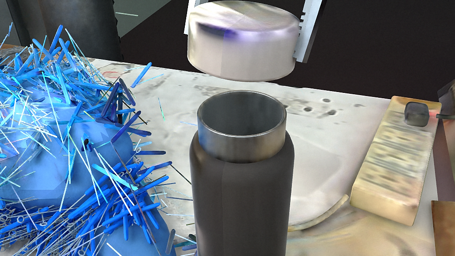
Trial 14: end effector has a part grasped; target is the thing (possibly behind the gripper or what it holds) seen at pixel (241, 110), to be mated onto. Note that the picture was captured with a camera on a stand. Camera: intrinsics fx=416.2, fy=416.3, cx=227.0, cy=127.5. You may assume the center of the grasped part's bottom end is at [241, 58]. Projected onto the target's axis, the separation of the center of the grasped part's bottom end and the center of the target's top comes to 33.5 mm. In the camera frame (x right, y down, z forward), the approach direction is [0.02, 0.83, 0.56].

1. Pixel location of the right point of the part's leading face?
[294, 62]
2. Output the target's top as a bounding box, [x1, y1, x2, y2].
[196, 89, 287, 136]
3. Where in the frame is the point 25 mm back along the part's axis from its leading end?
[245, 19]
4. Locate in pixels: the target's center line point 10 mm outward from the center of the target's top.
[241, 97]
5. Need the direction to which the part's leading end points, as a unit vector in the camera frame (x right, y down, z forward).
[-0.08, 0.84, 0.54]
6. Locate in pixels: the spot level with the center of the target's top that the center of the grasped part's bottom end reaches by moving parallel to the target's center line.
[241, 103]
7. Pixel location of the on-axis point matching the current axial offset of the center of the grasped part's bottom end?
[241, 64]
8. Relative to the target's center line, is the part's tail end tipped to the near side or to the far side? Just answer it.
far side
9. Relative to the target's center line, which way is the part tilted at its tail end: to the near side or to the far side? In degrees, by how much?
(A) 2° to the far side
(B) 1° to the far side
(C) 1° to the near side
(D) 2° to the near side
A
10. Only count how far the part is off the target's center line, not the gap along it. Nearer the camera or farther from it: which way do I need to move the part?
Nearer the camera.
